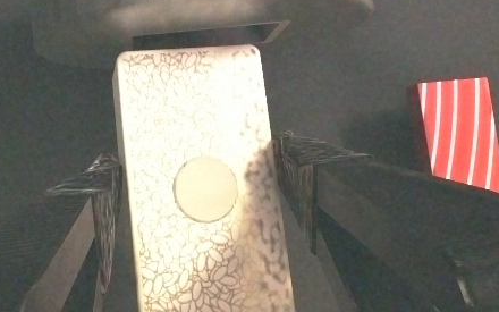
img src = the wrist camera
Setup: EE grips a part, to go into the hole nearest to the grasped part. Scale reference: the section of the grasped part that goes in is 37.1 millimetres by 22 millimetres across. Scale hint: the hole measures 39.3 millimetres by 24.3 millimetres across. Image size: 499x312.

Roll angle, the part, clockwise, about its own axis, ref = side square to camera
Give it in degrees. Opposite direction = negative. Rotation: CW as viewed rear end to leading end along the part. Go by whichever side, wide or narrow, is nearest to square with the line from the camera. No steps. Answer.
+11
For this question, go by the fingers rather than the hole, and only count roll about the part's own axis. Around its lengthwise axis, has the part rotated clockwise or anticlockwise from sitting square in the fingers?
clockwise
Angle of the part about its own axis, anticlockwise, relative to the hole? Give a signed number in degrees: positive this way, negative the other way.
-7
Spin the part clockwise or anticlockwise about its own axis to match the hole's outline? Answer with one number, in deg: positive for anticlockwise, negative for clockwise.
+7
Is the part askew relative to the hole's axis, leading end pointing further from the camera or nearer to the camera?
further
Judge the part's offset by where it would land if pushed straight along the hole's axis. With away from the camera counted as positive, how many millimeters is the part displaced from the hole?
-5.5 mm
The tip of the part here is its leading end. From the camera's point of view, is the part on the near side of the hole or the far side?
The near side.
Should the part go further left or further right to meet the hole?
right
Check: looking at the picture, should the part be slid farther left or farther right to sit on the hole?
Farther right
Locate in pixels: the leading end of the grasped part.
(182,58)
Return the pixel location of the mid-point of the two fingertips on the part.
(195,152)
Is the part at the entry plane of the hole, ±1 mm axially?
no
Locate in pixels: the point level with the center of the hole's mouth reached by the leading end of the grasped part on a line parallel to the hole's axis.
(179,37)
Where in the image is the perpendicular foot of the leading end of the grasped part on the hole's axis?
(204,59)
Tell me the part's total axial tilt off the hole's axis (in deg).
5
